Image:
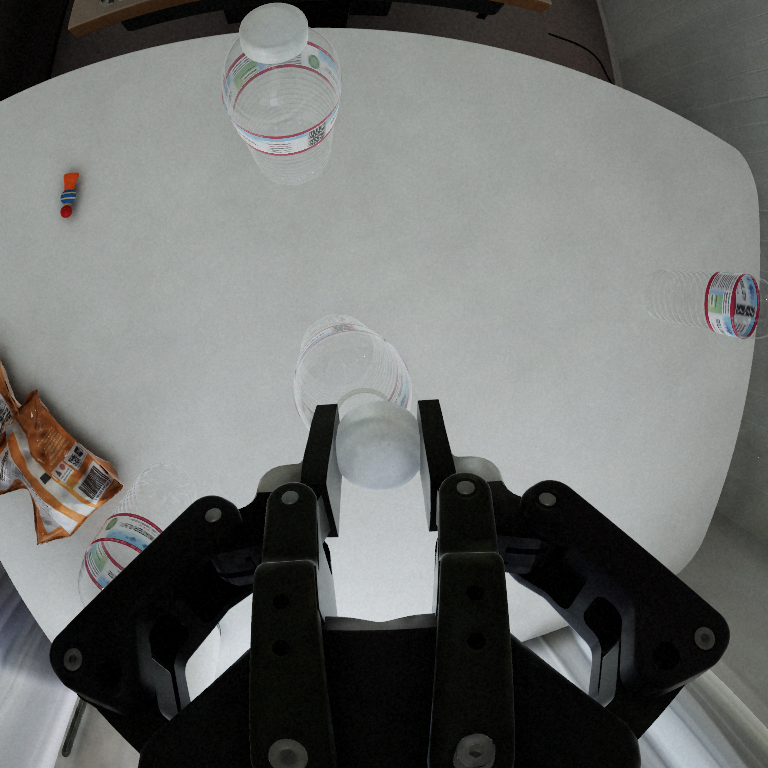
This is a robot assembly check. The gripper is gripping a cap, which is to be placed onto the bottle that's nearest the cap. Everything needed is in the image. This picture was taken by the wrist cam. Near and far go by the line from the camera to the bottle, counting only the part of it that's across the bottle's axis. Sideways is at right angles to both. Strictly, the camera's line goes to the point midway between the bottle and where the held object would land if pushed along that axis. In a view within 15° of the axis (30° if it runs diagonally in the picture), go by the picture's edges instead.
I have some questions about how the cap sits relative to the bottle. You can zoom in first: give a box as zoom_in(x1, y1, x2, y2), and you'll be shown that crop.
zoom_in(250, 320, 460, 530)
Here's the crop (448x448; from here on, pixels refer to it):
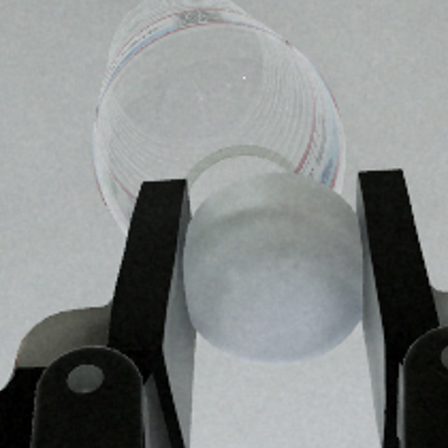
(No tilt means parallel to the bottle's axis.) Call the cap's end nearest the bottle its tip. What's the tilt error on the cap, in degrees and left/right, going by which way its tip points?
12° right
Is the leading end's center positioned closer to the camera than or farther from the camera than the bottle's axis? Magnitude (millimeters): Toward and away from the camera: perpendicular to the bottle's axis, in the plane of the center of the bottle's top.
closer, 7.1 mm
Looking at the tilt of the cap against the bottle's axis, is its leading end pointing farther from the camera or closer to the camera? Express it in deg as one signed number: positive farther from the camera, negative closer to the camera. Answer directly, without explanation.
-2
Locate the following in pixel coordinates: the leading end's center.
(275, 254)
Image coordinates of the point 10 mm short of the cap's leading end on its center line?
(274, 288)
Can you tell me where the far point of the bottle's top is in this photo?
(272, 280)
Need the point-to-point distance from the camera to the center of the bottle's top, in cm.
15.9 cm
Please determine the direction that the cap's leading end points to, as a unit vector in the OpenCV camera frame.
[-0.01, -0.36, 0.93]
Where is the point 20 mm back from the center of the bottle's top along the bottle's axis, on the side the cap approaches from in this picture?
(269, 275)
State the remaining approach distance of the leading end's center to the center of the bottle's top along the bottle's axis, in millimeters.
28.5 mm
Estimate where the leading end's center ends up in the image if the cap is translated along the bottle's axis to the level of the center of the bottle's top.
(247, 194)
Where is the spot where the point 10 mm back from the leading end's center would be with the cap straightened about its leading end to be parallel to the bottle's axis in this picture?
(287, 281)
